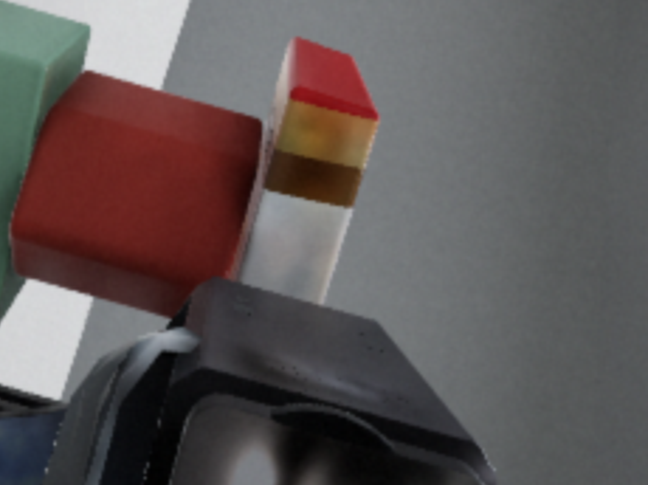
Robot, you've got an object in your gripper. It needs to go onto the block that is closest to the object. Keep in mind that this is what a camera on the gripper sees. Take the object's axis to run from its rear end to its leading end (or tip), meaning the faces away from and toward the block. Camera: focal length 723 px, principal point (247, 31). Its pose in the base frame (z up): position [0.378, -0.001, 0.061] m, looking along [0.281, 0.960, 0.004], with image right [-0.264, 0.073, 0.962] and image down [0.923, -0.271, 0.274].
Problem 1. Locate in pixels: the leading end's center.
(242, 221)
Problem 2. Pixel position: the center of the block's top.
(238, 219)
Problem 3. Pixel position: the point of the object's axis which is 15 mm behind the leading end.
(310, 240)
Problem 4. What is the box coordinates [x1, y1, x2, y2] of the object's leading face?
[182, 30, 290, 459]
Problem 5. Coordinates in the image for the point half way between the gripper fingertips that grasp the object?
(227, 410)
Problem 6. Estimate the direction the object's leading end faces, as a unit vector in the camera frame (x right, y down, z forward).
[-0.96, -0.26, 0.01]
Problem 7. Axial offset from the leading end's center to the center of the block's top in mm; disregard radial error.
1.1 mm
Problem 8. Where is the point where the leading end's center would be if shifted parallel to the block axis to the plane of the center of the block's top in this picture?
(237, 220)
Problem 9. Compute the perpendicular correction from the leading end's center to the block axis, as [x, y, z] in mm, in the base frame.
[-2.0, -3.0, 0.0]
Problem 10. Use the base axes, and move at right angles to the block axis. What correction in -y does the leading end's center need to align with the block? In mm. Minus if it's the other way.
3.0
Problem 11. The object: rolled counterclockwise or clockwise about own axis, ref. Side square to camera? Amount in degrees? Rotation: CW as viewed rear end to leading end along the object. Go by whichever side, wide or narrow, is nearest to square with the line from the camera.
counterclockwise, 26°
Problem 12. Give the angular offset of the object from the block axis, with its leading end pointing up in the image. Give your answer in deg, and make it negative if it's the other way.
0
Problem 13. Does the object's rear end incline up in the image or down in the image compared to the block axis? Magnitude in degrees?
0°
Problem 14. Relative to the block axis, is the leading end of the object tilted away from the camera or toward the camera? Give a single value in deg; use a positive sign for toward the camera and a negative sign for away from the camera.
-1
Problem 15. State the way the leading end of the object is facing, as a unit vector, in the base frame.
[0.01, 0.01, -1.00]
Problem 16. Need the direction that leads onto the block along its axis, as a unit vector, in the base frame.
[0.00, 0.00, -1.00]
